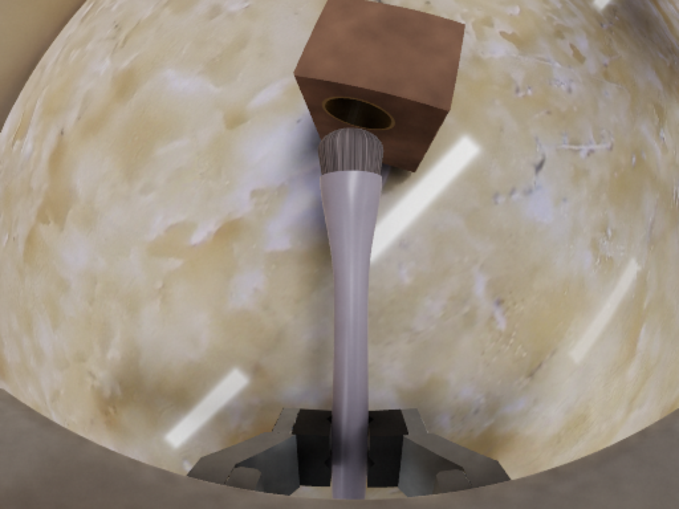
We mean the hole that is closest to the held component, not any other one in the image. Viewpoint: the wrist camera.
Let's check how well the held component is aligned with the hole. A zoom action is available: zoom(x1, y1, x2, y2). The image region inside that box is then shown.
zoom(110, 20, 440, 350)
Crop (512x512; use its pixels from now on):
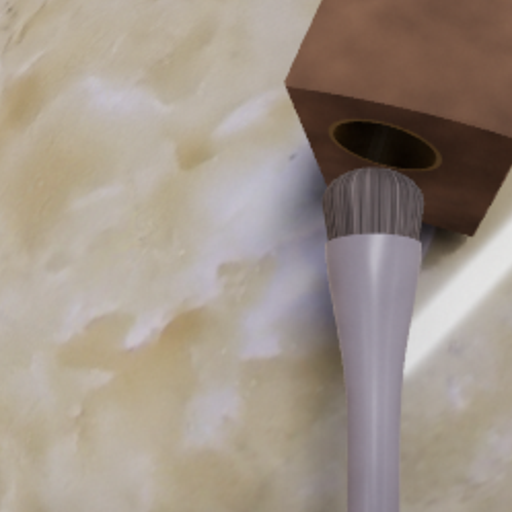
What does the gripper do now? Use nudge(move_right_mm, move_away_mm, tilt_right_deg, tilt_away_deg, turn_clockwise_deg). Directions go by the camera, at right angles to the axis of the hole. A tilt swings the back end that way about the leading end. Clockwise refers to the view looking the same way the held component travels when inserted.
nudge(0.7, 2.0, -16, 2, 0)
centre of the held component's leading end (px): (372,171)
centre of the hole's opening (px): (384,146)
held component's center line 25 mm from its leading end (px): (373,316)
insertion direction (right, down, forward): [0.28, -0.96, -0.02]
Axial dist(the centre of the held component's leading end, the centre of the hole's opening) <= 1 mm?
no
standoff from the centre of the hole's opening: 0.62 cm
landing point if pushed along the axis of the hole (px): (382,141)
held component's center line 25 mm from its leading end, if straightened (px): (329,310)
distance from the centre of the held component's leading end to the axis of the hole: 0.21 cm
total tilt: 17°
